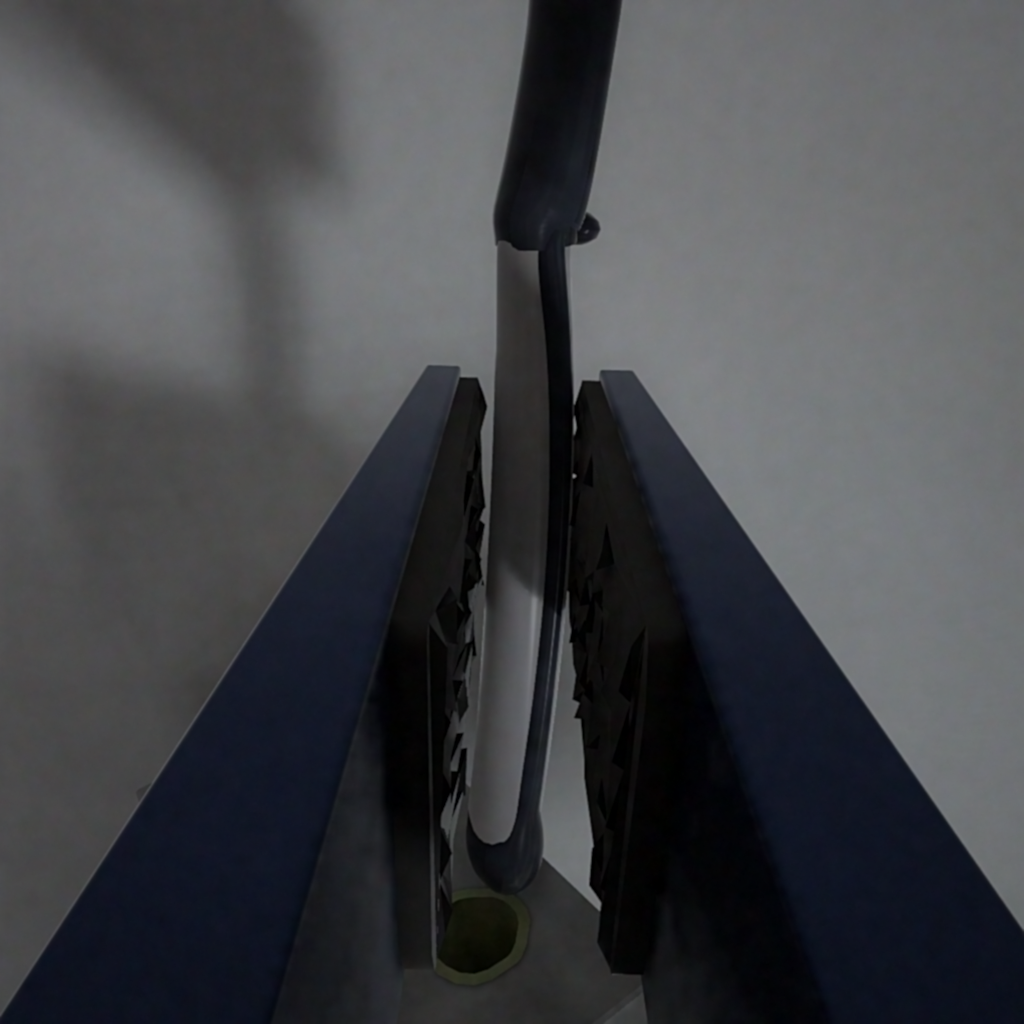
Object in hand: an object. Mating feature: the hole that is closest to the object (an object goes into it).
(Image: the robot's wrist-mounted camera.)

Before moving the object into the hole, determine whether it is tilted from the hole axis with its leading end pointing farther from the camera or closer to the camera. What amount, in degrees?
Farther, 7°

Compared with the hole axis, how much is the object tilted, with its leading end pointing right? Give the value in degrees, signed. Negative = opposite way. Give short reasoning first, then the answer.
Leading end at [502, 871]
50 mm back along its center line: [521, 536]
If it were straight, that would be at [430, 526]
The difference has a component of 83.4 px right
At about 9.02 px/mm, that's 83.4 / 9.02 = 9.2 mm
Its rear end leans asin(9.2 / 50) = 11° that way, so its leading end points left
Final answer: -11

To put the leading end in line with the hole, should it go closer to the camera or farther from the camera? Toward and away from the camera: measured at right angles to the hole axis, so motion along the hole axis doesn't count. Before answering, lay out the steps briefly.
Leading end at [502, 871], hole at [473, 932]
Gap along the axis ≈ 7.2 mm
Pushed straight in, it lands at [511, 912]
Its miss has a component of 8.6 px farther from the camera
Scale that way ≈ 5.87 px/mm
Offset = 8.6 / 5.87 = 1.5 mm
Final answer: Closer
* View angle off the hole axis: 44°
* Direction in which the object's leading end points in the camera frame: [-0.05, 0.91, 0.41]
